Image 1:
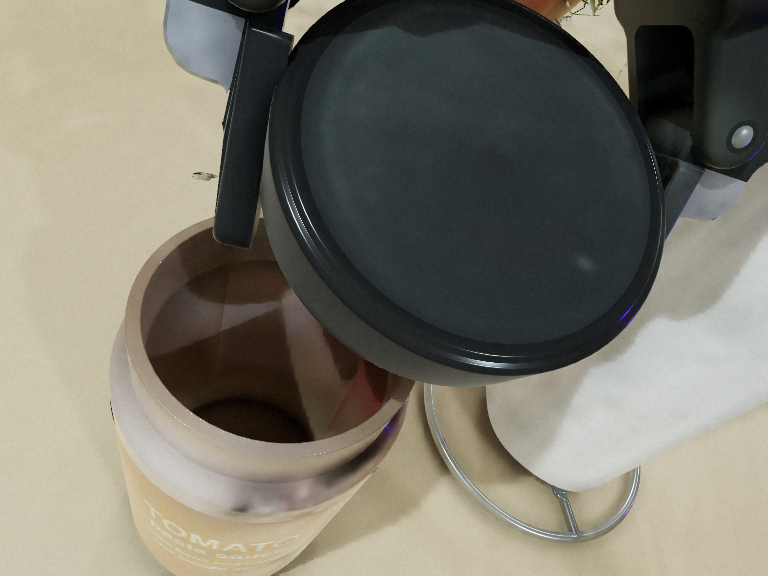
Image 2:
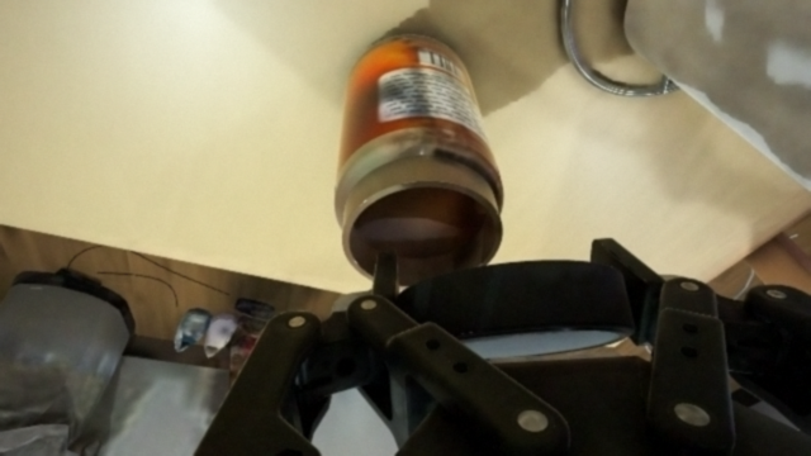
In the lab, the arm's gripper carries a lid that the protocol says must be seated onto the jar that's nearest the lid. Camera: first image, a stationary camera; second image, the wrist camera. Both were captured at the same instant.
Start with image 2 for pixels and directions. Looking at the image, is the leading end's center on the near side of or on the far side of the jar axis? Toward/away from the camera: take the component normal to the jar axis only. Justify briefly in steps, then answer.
Image 2: leading end at (503, 294), jar at (422, 243)
Image 1: leading end at (449, 200), jar at (287, 313)
Let g be the gap along the axis, d the offset away from image 2's camera, and s the offset to the right in image 2
s ≈ 26.5 mm
In image 2 it looks 19.9 mm out along the axis: 0.74 g + 0.67 d - 0.07 s = 19.9
In image 1 it looks 30.7 mm out along the axis: 0.58 g - 0.79 d + 0.2 s = 30.7
Solving: g = 35.1 mm, d = -6.3 mm
Answer: Near side

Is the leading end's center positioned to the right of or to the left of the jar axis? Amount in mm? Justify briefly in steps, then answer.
Leading end at (503, 294), jar at (422, 243)
Gap along the axis ≈ 35.0 mm
Pushed straight on, it lands at (486, 221)
Its miss has a component of 65.9 px right
Scale that way ≈ 2.49 px/mm
Offset = 65.9 / 2.49 = 26.5 mm
Answer: Right, 26.5 mm

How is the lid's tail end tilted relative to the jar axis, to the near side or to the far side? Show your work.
Leading end at (503, 294)
10 mm back along its center line: (508, 324)
If it were straight, that would be at (510, 319)
The difference has a component of 5.9 px to the far side
At about 1.62 px/mm, that's 5.9 / 1.62 = 3.6 mm
Its tail end leans asin(3.6 / 10) = 21° that way, so its leading end points to the near side
Answer: Far side

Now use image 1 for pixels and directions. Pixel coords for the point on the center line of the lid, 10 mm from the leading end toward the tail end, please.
(471, 176)

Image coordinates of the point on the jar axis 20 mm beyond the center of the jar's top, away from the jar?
(304, 256)

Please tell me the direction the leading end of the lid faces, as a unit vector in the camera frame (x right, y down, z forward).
[-0.28, 0.27, 0.92]

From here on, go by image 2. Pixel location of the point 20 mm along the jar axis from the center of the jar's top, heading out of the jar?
(426, 281)

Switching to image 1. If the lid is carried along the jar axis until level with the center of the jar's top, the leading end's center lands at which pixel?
(392, 301)

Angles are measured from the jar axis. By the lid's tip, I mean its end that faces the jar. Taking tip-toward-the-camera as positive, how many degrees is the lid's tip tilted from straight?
-21 degrees

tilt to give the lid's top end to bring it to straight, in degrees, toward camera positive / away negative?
-21°
